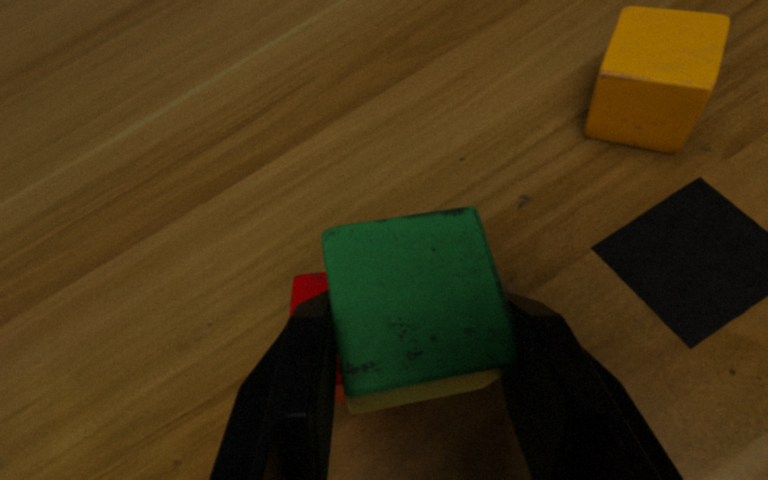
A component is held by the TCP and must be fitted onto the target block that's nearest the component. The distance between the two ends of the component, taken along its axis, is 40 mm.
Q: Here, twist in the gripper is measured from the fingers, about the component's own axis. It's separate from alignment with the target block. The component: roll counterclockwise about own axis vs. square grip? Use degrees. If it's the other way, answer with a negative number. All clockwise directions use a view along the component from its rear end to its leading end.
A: 9.9

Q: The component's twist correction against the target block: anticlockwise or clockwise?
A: The twist correction is clockwise.

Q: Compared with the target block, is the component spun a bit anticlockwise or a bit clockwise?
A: anticlockwise

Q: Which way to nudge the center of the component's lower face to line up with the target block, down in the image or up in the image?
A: up

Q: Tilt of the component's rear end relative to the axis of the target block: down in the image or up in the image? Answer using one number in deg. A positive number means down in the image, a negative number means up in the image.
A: 1.2

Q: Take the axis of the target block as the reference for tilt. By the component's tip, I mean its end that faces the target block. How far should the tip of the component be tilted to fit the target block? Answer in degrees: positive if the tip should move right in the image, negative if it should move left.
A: +14.6°

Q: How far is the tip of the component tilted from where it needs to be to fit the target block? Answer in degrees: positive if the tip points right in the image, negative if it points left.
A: -14.6°
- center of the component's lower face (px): (404,334)
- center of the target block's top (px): (342,322)
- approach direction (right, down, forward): [0.21, 0.45, 0.87]
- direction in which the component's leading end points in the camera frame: [-0.04, 0.44, 0.90]
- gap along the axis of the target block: 7.7 mm
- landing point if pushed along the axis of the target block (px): (408,341)
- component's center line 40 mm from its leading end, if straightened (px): (373,288)
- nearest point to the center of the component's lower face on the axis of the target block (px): (335,315)
